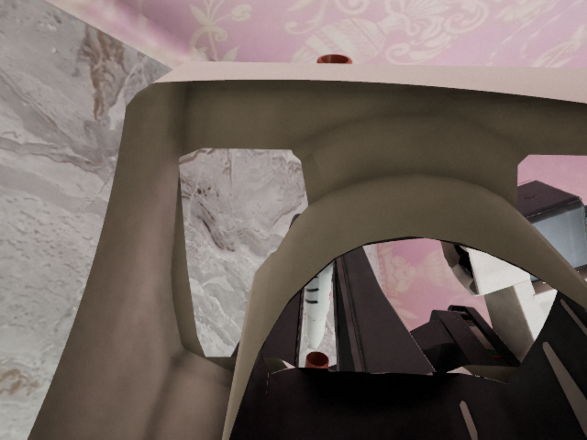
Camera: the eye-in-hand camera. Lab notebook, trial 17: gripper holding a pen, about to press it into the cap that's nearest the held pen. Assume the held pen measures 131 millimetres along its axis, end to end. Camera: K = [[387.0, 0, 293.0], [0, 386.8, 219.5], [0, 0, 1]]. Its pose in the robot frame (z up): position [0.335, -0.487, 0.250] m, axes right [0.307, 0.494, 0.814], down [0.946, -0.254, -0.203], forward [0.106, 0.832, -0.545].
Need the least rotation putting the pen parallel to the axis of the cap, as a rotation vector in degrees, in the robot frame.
[-10, -7, -19]
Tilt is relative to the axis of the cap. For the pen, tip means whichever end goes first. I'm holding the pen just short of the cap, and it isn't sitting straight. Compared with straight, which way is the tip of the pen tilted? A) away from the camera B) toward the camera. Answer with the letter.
A
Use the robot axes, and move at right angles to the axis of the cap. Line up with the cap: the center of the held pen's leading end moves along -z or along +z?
+z
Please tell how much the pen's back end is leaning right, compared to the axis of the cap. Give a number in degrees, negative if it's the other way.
-1.5
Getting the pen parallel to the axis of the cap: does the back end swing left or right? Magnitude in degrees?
1.5 degrees right
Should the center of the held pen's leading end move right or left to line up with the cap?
right
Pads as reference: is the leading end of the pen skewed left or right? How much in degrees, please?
0.1 degrees right
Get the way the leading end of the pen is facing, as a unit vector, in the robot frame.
[0.77, 0.37, -0.52]
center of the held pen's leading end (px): (314, 348)
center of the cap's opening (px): (317, 358)
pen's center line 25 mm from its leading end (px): (316, 317)
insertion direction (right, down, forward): [-0.09, 0.94, 0.34]
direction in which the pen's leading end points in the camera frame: [0.00, 0.74, 0.67]
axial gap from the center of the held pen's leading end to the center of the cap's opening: 4.9 mm
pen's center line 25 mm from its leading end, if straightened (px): (319, 301)
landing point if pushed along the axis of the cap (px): (312, 356)
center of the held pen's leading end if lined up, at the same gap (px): (318, 350)
